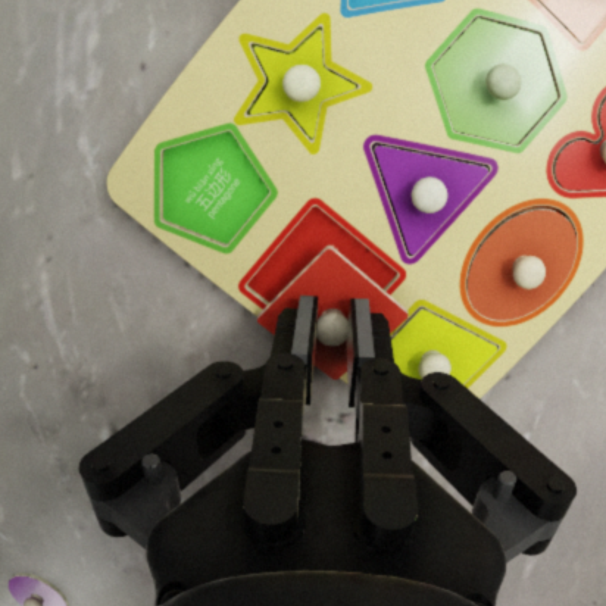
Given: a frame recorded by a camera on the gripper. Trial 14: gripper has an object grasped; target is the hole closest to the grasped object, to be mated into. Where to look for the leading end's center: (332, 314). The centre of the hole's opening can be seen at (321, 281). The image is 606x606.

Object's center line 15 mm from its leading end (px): (332, 334)
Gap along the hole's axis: 6.0 mm
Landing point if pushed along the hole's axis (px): (332, 308)
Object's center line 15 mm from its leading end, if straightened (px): (332, 330)
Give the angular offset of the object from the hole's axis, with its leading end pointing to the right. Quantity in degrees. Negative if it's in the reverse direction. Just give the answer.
+0.6
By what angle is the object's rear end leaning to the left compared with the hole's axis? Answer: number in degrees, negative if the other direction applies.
+0.6
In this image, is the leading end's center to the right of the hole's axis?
Yes
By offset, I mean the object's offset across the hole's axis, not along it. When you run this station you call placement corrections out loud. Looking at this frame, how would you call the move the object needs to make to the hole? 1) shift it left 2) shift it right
1
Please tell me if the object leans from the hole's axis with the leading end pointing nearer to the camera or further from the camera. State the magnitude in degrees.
Nearer, 7.1°
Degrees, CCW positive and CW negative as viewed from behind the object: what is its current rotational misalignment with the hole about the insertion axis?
-2.4°
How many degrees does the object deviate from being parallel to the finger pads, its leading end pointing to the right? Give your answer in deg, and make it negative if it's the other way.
-0.1
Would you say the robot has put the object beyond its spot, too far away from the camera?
Yes
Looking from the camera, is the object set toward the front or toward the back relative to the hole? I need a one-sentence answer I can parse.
It is set toward the back.
